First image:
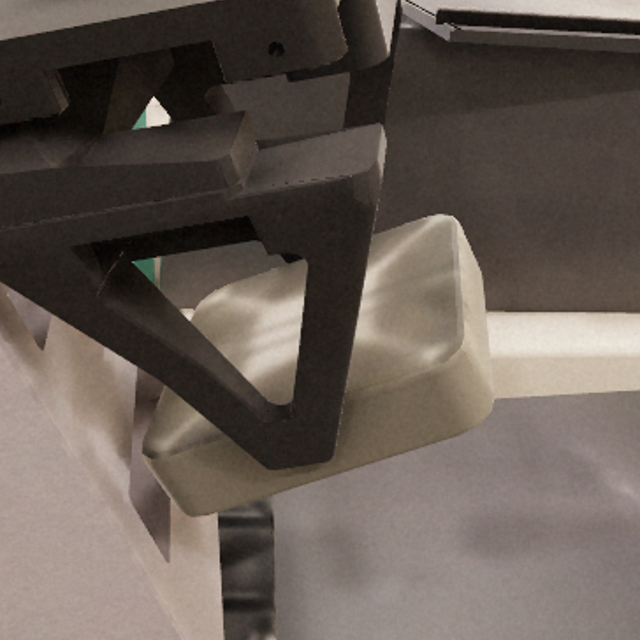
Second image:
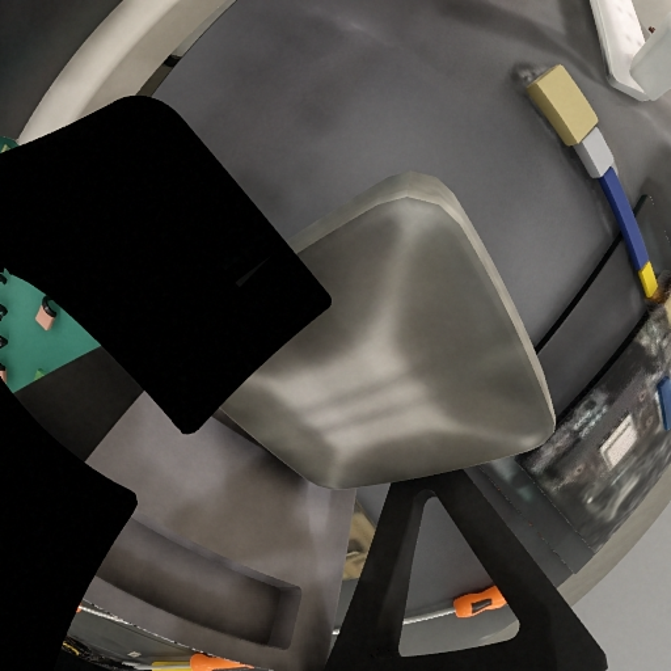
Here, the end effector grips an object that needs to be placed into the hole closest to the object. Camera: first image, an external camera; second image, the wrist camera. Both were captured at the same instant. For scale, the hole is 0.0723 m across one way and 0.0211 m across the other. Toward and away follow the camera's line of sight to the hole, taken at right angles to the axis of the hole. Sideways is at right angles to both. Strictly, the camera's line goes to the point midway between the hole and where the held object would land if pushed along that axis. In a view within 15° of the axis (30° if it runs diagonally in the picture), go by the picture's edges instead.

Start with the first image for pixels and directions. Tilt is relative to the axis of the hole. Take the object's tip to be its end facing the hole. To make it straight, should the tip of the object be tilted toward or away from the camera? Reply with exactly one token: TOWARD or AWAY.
TOWARD

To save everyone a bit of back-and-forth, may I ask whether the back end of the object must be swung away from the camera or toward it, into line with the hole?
Away

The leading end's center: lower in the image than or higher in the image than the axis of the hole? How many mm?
6.0 mm higher

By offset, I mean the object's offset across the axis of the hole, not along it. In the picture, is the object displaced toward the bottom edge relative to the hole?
No

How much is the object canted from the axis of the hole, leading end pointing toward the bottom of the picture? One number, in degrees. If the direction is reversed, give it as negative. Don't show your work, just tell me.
-3

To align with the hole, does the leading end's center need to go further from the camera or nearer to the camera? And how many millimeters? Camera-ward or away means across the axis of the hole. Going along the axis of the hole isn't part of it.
3.5 mm further
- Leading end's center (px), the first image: [186, 398]
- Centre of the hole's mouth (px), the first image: [152, 438]
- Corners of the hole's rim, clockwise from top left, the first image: [139, 333], [171, 393], [169, 567], [128, 498]
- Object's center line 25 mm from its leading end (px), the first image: [279, 367]
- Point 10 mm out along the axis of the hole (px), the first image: [192, 422]
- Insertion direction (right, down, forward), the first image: [-0.93, 0.36, -0.12]
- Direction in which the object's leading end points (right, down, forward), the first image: [-0.94, 0.32, 0.14]
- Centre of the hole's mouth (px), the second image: [249, 410]
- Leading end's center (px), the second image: [259, 411]
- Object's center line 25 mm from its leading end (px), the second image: [321, 389]
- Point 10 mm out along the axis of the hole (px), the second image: [263, 397]
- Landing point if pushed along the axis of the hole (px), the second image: [242, 425]
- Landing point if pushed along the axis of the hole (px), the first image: [140, 416]
